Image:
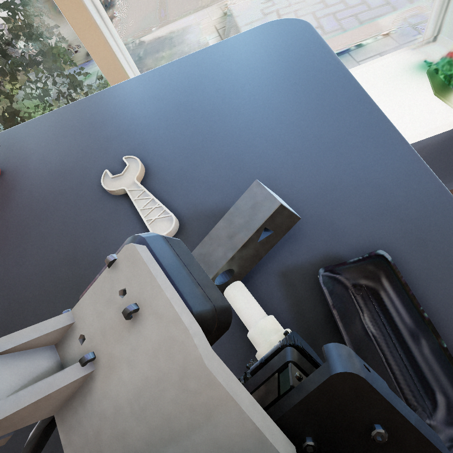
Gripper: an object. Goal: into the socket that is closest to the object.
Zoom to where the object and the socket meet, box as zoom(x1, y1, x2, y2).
zoom(180, 250, 310, 380)
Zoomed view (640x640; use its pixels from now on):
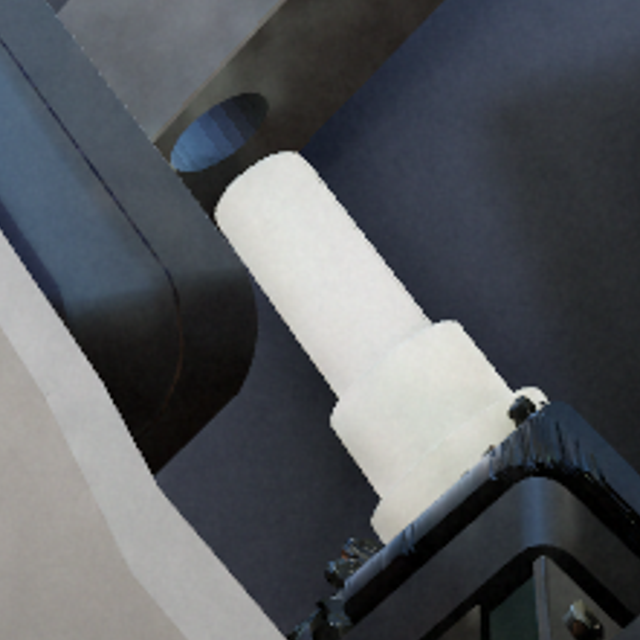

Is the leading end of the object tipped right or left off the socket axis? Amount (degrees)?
1° left

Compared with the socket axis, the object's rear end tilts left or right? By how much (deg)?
1° right

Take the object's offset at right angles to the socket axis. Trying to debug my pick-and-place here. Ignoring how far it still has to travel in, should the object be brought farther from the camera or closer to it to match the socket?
Closer

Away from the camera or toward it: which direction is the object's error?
Away from the camera.

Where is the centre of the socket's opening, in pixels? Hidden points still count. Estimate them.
(220, 132)

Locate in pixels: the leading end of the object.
(257, 185)

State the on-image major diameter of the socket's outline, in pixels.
114

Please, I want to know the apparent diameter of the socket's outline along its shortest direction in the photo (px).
49

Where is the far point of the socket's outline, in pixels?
(234, 152)

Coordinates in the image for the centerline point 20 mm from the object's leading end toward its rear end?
(340, 298)

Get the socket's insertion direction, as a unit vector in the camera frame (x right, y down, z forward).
[-0.53, -0.65, 0.55]

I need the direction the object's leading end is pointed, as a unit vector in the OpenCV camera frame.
[-0.55, -0.65, 0.53]

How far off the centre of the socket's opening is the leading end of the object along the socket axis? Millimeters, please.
9.1 mm

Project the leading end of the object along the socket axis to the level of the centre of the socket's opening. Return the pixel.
(223, 137)

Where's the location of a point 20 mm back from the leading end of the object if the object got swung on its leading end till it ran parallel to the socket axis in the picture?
(337, 300)
